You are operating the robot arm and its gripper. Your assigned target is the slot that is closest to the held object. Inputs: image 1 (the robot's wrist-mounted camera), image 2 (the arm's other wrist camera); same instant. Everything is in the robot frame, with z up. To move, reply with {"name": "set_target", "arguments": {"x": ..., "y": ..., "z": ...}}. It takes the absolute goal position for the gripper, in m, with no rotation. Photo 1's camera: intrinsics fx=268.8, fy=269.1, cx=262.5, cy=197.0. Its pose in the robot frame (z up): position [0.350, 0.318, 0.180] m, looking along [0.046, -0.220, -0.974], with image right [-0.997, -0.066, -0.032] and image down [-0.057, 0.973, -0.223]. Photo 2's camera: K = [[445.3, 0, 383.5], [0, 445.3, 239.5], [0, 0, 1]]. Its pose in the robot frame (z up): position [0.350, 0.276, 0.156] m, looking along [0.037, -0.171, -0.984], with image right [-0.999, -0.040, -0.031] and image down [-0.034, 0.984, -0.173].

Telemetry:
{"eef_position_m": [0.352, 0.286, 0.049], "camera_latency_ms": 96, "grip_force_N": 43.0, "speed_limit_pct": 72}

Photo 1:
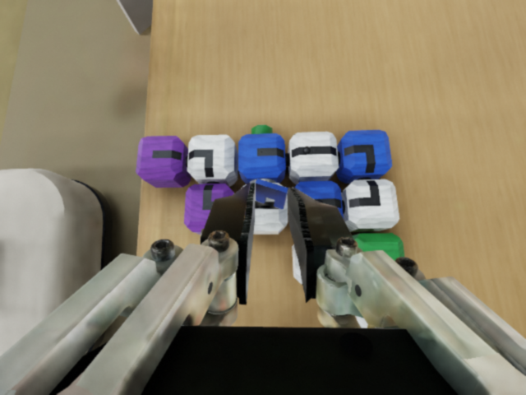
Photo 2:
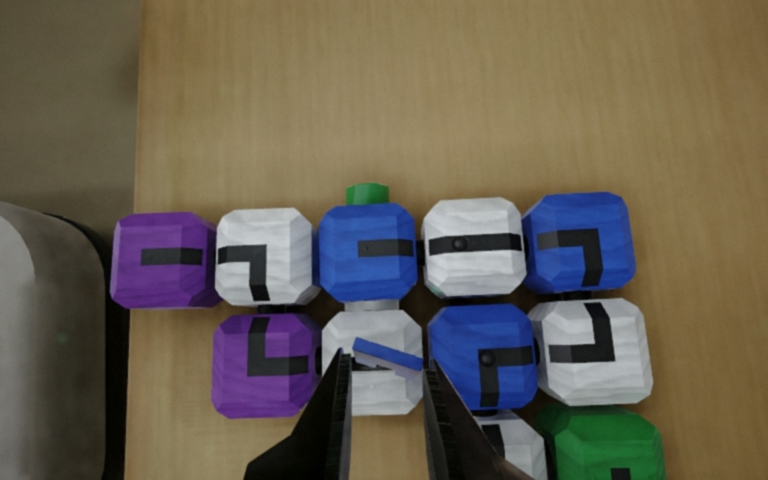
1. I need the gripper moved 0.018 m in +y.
{"name": "set_target", "arguments": {"x": 0.352, "y": 0.304, "z": 0.049}}
